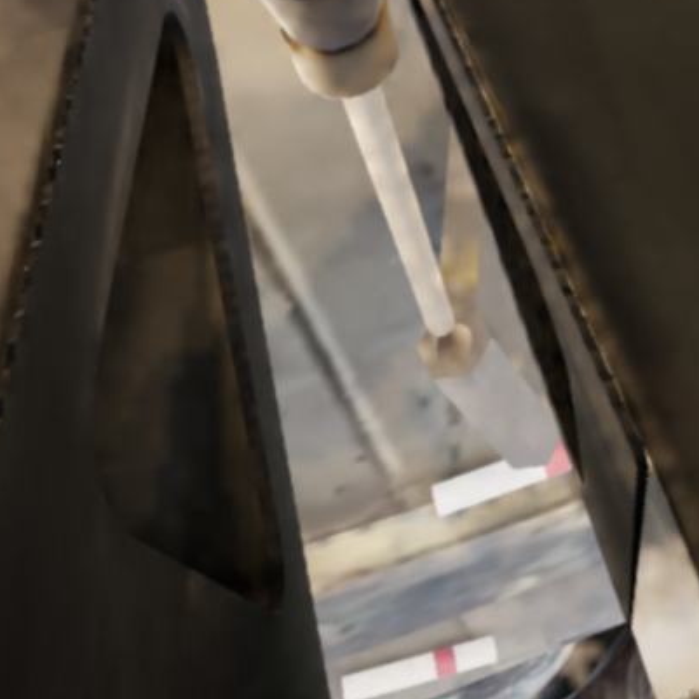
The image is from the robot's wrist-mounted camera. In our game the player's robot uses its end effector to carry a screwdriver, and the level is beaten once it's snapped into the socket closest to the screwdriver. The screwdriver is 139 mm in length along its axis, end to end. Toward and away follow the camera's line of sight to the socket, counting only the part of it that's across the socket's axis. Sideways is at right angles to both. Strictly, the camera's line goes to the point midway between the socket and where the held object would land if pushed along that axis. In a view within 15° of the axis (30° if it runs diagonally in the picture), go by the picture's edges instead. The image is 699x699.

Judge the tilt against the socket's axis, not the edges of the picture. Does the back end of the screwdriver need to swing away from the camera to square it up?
Yes
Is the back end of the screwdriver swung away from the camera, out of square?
No
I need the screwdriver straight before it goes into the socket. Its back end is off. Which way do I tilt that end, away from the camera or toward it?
Away from the camera.
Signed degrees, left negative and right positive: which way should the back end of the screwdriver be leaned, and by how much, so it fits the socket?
-7°
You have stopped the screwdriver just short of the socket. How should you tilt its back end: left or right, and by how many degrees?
Left, 7°
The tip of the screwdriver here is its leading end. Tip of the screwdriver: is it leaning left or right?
Left.
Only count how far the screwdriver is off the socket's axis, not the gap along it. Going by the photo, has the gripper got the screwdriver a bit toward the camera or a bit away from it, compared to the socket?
A bit toward the camera, 2.7 mm.
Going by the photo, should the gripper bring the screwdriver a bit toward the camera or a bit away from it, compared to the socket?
A bit away from the camera, 2.7 mm.
